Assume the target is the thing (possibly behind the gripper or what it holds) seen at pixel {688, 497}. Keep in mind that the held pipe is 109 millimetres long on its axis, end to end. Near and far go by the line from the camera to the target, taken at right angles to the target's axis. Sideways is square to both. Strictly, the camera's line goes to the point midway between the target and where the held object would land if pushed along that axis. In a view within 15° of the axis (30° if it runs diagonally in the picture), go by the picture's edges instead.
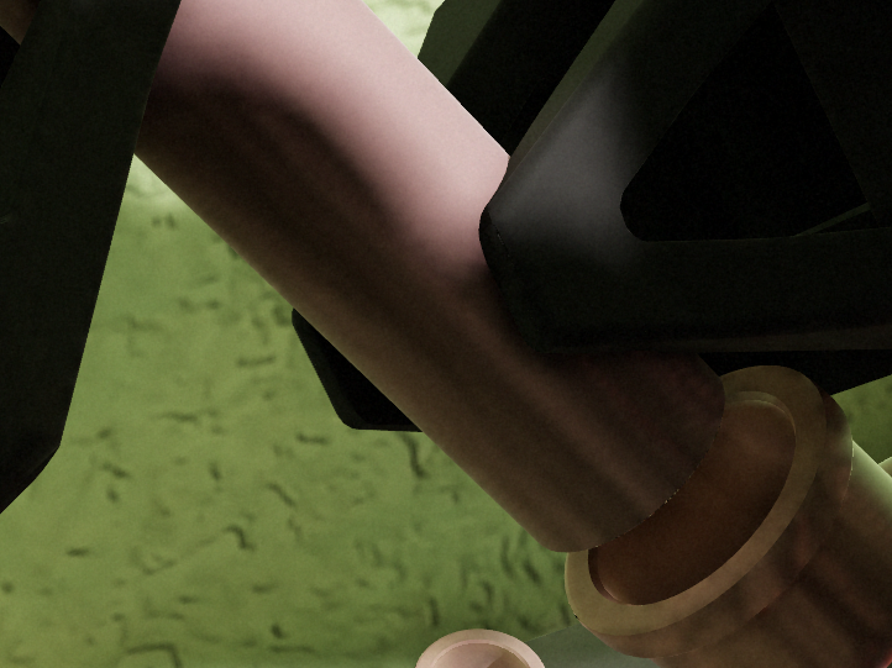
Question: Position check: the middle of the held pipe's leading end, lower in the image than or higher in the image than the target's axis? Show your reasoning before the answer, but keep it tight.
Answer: Leading end at (626, 459), target at (688, 497)
Gap along the axis ≈ 9.9 mm
Pushed straight in, it lands at (685, 510)
Its miss has a component of 12.0 px toward the bottom of the picture
Scale that way ≈ 9.23 px/mm
Offset = 12.0 / 9.23 = 1.3 mm
Final answer: Lower
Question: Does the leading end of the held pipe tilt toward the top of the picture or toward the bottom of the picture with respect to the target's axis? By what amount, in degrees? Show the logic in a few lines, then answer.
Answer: Leading end at (626, 459)
50 mm back along its center line: (313, 144)
If it were straight, that would be at (296, 171)
The difference has a component of 31.9 px toward the top of the picture
At about 10.21 px/mm, that's 31.9 / 10.21 = 3.1 mm
Its tail end leans asin(3.1 / 50) = 4° that way, so its leading end points toward the bottom of the picture
Final answer: 4° down
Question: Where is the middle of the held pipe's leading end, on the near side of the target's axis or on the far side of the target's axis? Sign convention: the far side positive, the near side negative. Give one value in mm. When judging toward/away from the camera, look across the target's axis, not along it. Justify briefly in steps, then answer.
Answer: Leading end at (626, 459), target at (688, 497)
Gap along the axis ≈ 9.9 mm
Pushed straight in, it lands at (685, 510)
Its miss has a component of 7.2 px to the near side
Scale that way ≈ 4.88 px/mm
Offset = 7.2 / 4.88 = 1.5 mm
Final answer: -1.5
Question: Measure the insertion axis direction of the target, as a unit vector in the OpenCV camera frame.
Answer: [0.74, 0.55, 0.39]
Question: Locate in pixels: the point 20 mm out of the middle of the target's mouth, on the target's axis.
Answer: (567, 391)
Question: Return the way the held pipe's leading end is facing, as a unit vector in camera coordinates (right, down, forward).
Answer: [0.70, 0.61, 0.38]
